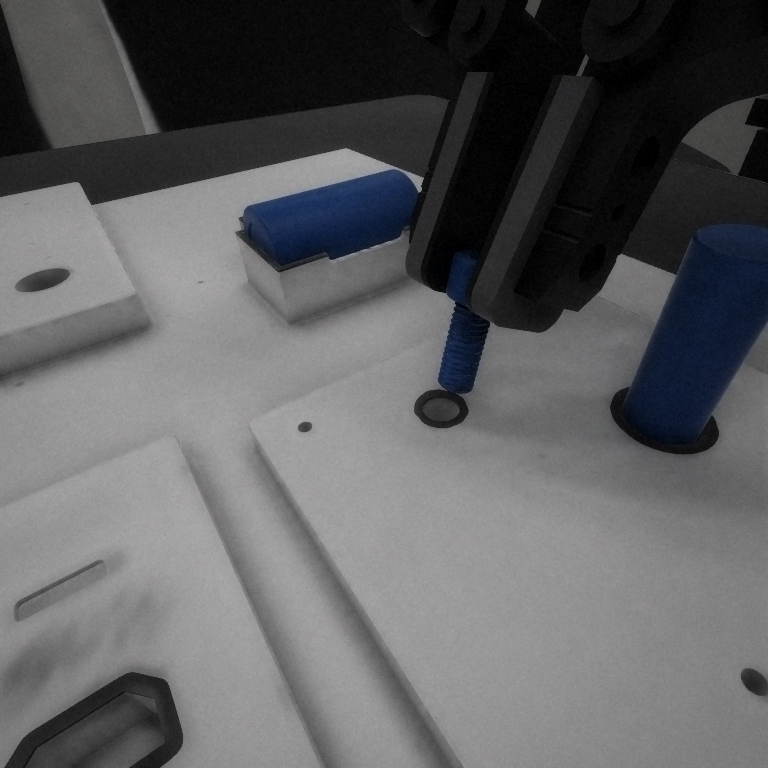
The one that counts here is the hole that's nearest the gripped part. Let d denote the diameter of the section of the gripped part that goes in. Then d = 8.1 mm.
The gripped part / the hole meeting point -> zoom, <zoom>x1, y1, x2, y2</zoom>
<zoom>360, 290, 520, 450</zoom>
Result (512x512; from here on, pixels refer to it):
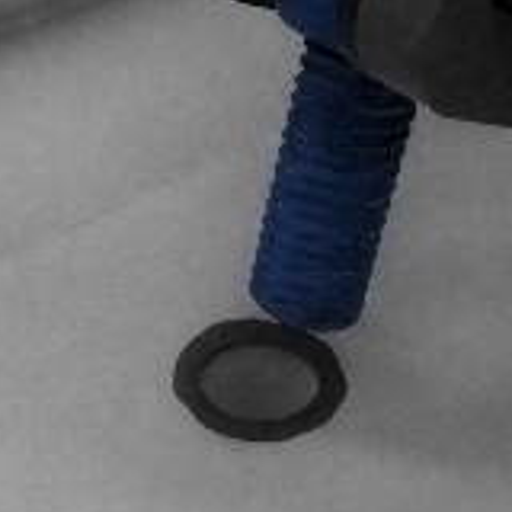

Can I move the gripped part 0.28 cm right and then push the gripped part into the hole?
Not yet. That move goes the wrong way. Swing the gripped part's upper end 8.4° left and 12.2° toward the camera, pivoting on its bottom. Shift the gripped part 0.28 cm left. Then push it straight in.

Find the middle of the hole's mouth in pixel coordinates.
(259, 377)

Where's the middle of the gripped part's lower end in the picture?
(303, 303)

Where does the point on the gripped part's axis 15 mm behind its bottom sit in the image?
(351, 105)

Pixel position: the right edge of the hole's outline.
(320, 381)

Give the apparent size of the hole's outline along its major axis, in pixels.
120 px

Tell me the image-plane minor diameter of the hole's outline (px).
83 px

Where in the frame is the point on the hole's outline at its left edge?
(199, 373)

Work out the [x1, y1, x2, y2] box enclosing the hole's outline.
[199, 337, 319, 420]

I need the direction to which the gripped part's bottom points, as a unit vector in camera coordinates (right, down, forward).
[-0.13, 0.86, 0.50]

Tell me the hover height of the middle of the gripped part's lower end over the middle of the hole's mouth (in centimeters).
0.75 cm

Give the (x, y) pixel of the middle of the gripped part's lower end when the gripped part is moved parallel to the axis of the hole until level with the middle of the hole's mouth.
(298, 380)

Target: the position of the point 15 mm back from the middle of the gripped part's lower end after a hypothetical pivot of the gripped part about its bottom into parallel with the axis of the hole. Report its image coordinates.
(316, 125)

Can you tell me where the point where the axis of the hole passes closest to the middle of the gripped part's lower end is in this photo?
(263, 300)
